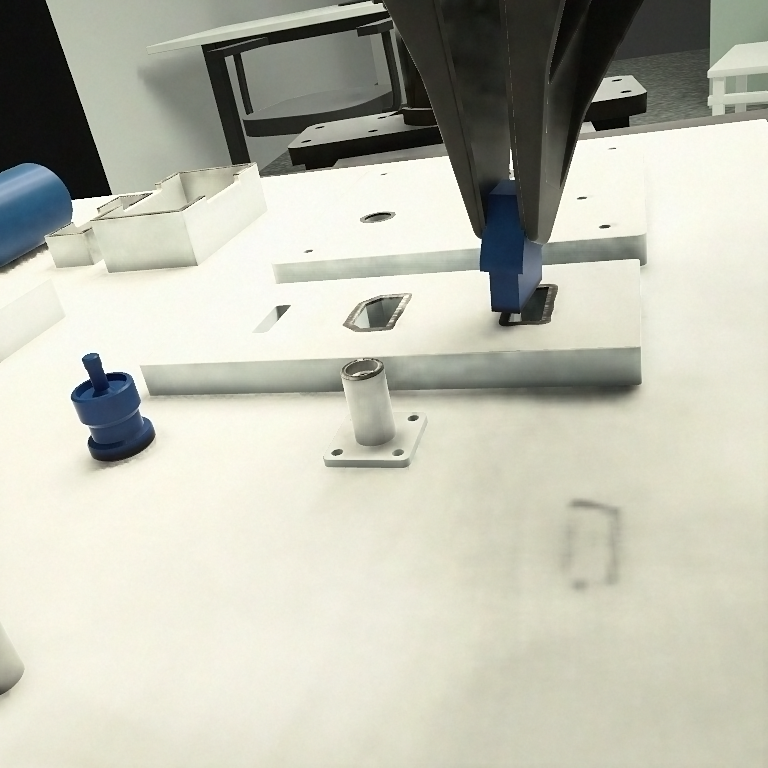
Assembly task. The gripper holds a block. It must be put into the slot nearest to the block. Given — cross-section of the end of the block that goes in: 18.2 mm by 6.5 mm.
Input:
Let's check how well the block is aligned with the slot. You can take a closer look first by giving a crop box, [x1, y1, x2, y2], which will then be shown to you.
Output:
[430, 160, 680, 410]
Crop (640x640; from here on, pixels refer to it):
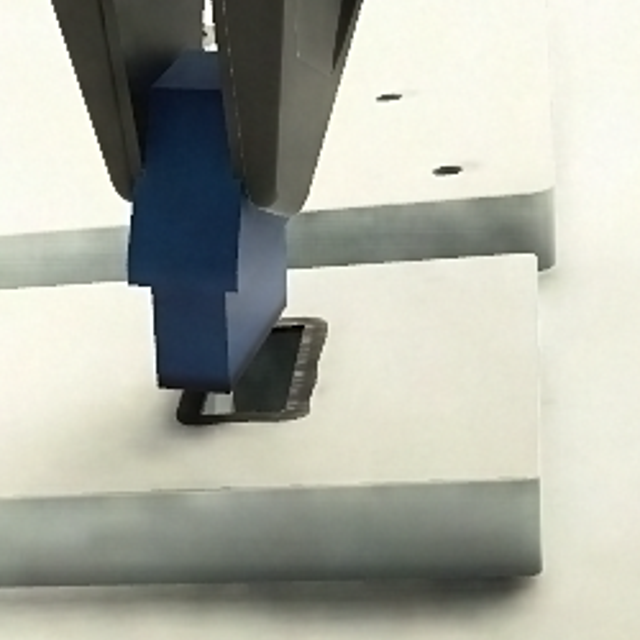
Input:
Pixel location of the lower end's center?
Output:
[224, 345]
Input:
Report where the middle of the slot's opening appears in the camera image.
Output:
[253, 368]
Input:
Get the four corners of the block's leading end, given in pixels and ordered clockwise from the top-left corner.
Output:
[219, 300], [287, 305], [229, 394], [157, 387]
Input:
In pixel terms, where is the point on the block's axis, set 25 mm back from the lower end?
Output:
[212, 73]
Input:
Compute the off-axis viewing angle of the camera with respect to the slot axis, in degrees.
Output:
66.8°
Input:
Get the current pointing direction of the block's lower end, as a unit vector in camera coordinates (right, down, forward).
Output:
[0.13, 0.85, 0.52]
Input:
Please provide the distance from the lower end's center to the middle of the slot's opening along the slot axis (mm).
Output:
3 mm
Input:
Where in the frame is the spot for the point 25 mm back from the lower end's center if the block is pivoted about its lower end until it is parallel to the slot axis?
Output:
[195, 70]
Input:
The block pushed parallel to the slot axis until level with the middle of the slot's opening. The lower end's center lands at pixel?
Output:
[227, 375]
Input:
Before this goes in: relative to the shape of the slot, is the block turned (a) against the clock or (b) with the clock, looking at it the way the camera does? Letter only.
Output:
b
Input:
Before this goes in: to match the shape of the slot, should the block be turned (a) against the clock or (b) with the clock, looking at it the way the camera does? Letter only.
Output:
a
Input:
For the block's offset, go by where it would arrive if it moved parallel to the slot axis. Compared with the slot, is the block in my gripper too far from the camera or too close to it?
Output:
It's too close to the camera.
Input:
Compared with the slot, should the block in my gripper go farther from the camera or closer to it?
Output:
It should go farther from the camera.
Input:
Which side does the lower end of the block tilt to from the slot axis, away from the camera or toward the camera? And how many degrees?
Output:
away, 3.4°
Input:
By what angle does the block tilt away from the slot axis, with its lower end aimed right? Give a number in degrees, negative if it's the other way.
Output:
-3.0
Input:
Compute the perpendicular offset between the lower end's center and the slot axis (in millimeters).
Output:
3 mm
